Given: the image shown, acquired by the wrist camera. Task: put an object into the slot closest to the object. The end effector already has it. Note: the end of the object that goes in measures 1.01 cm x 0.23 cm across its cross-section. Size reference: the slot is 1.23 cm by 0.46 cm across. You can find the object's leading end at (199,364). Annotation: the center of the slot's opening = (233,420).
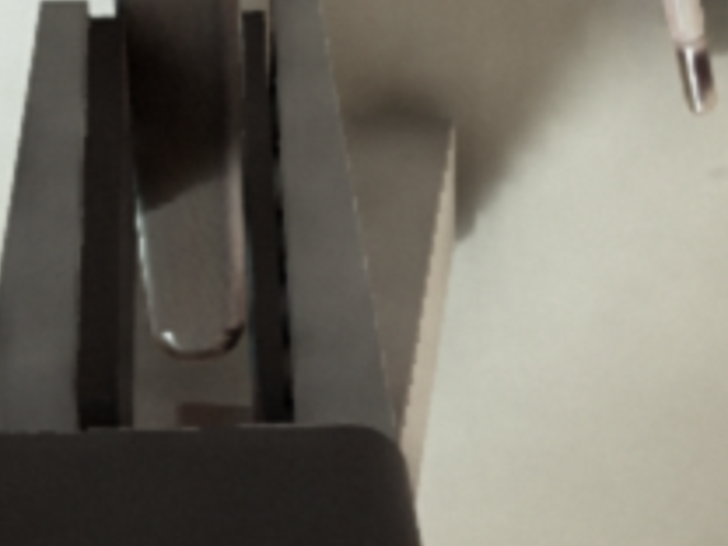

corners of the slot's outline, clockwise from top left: (176,401), (300,409), (293,439), (167,430)
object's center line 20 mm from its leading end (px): (186,189)
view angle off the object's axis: 55 degrees
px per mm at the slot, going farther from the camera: 6.4
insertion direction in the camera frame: [0.06, 0.84, 0.54]
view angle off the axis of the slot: 52 degrees
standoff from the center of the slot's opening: 3 mm
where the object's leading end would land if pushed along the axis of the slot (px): (201,384)
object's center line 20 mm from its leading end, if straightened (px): (185,192)
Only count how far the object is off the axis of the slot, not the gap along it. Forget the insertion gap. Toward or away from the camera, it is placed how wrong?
Too far away from the camera
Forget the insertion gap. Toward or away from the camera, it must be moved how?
Toward the camera
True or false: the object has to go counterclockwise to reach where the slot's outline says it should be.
False.
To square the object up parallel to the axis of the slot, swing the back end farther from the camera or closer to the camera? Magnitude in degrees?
1 degree closer
